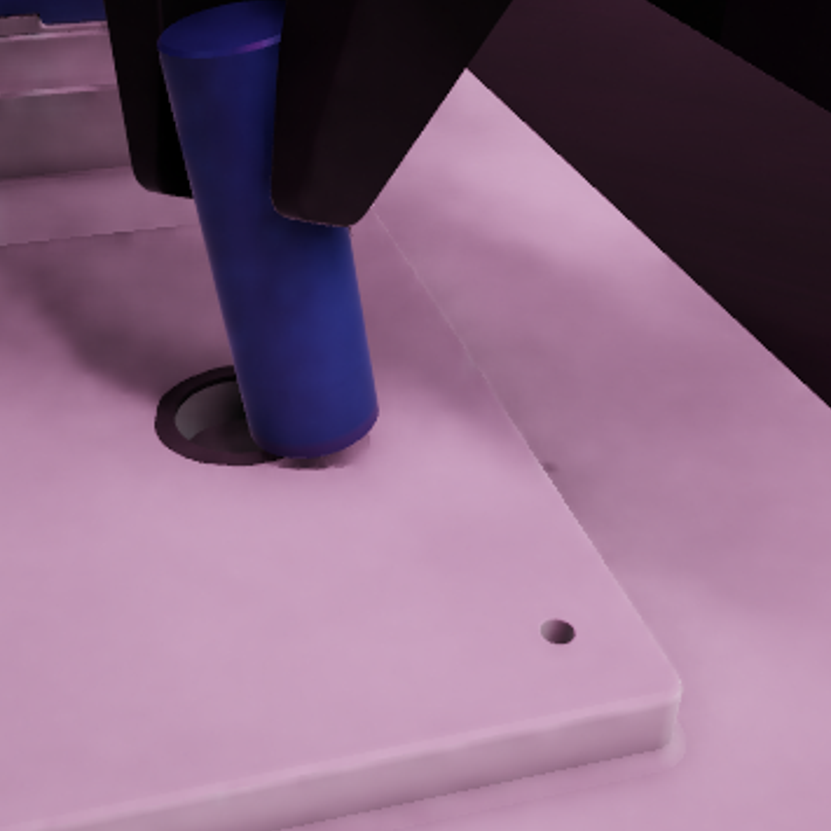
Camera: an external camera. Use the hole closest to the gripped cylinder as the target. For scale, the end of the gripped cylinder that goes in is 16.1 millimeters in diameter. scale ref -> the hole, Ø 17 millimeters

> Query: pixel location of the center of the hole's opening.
[242, 412]
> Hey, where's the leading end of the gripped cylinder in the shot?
[314, 420]
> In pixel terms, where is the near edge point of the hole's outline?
[241, 453]
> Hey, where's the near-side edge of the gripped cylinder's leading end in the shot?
[317, 460]
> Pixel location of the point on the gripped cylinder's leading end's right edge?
[379, 409]
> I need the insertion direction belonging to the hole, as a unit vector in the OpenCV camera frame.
[0.01, 0.85, 0.53]
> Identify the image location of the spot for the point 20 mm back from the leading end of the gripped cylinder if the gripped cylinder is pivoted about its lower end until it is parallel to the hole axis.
[312, 276]
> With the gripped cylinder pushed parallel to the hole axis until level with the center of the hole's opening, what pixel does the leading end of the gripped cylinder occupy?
[314, 431]
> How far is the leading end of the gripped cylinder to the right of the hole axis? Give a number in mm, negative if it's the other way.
9.0
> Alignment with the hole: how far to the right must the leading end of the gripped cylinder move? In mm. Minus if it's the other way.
-9.0
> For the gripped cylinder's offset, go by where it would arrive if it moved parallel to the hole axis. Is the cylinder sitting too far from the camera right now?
No
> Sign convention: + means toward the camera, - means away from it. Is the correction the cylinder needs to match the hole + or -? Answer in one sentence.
The correction is -.
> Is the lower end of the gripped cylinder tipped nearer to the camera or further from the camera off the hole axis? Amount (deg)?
0°
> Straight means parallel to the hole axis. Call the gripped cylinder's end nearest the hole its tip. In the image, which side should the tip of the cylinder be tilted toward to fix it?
Left
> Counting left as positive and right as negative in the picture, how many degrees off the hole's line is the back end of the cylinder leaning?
9°
